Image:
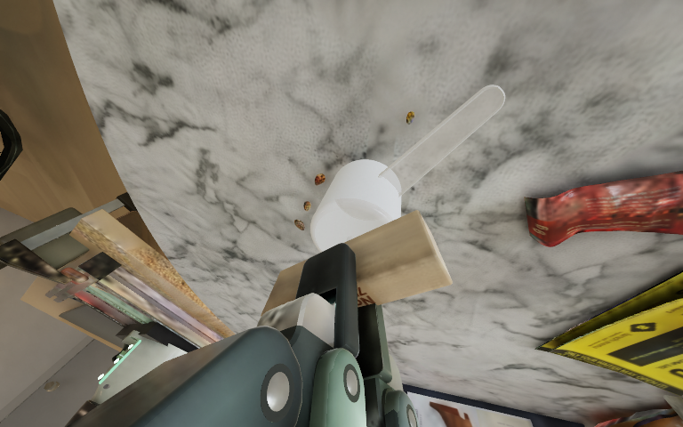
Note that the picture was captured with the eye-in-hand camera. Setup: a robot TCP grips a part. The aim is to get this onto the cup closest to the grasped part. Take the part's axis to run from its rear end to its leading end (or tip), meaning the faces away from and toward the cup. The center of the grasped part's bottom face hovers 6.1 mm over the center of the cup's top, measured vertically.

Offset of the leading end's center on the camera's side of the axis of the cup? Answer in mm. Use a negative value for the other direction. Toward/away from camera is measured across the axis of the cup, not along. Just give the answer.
-3
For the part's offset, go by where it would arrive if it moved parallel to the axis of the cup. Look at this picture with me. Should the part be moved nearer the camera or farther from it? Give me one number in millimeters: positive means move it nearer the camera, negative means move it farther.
+3 mm
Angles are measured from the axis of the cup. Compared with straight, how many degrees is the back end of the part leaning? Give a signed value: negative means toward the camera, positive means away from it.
-4°
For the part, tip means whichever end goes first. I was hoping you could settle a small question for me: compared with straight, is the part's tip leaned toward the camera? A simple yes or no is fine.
No
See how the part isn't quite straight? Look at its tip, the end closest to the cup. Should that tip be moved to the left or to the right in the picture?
Right
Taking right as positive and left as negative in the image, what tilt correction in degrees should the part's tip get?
7°
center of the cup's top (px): [351, 241]
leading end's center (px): [346, 254]
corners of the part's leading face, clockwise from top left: [279, 270], [417, 208], [432, 234], [298, 286]
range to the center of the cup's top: 9.8 cm
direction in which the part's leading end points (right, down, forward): [0.10, -0.55, 0.83]
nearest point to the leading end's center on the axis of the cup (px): [349, 250]
